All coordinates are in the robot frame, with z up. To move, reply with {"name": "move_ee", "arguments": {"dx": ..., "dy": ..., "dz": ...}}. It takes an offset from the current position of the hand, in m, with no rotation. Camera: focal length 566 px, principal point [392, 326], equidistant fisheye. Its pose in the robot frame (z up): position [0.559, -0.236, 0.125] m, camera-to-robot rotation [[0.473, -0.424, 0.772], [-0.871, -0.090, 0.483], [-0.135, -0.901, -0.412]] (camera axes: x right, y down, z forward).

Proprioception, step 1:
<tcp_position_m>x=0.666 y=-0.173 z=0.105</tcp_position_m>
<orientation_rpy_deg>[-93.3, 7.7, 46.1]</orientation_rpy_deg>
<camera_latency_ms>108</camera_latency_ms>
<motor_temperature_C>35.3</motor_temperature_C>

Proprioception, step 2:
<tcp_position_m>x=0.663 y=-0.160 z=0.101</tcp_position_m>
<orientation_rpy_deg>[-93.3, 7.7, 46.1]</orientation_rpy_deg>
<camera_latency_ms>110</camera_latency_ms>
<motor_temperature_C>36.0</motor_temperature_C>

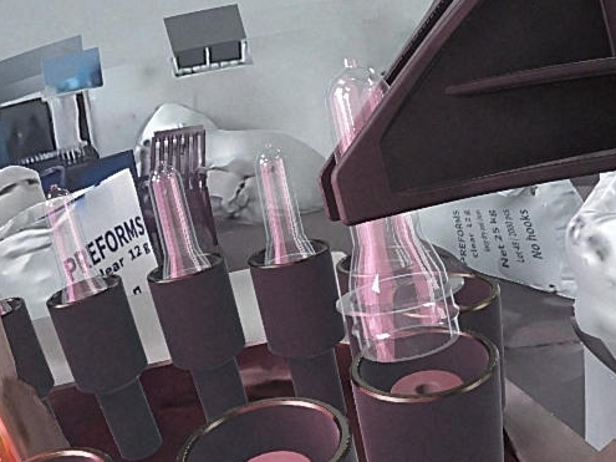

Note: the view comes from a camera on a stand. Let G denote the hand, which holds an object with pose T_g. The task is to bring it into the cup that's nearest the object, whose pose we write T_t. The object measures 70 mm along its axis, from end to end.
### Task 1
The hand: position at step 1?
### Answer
x=0.666 y=-0.173 z=0.105
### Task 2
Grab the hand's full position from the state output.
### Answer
x=0.663 y=-0.160 z=0.101
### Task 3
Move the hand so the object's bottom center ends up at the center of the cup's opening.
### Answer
{"name": "move_ee", "arguments": {"dx": 0.003, "dy": -0.001, "dz": -0.006}}
